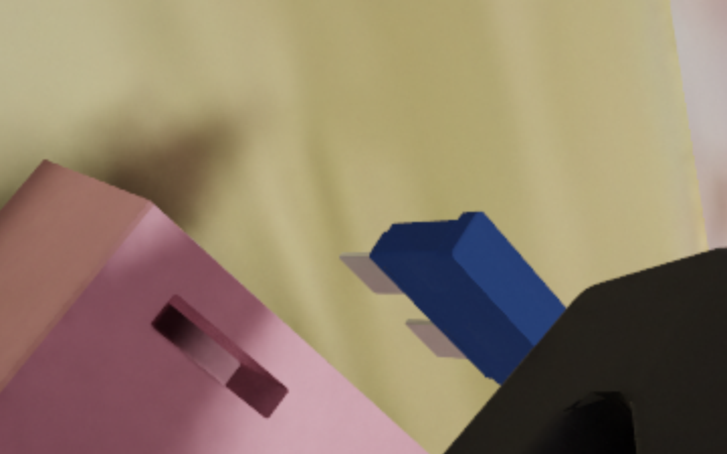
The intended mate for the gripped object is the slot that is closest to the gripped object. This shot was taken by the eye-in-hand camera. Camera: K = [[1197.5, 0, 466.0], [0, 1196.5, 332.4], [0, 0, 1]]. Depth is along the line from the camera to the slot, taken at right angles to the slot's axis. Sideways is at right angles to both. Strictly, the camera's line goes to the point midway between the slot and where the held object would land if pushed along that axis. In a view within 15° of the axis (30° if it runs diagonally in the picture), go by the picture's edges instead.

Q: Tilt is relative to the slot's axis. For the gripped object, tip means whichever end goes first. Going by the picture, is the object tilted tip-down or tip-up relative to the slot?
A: tip-down
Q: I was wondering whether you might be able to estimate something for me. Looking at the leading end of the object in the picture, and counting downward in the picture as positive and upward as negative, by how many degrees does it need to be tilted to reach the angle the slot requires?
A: -11.8°
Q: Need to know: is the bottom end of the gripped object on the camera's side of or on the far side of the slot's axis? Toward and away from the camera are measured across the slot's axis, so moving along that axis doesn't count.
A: camera's side
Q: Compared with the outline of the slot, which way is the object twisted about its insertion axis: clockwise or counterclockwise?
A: It's twisted clockwise.
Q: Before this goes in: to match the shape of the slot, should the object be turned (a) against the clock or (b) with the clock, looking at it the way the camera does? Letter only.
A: a
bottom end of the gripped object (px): (391, 306)
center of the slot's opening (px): (223, 359)
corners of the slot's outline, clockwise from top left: (175, 292), (289, 390), (267, 420), (149, 324)
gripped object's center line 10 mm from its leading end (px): (467, 308)
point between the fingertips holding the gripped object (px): (672, 281)
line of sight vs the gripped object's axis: 37.6°
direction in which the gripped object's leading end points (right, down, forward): [-0.66, -0.04, 0.75]
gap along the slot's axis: 27.3 mm
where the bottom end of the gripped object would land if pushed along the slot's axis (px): (235, 243)
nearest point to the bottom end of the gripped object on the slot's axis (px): (372, 442)
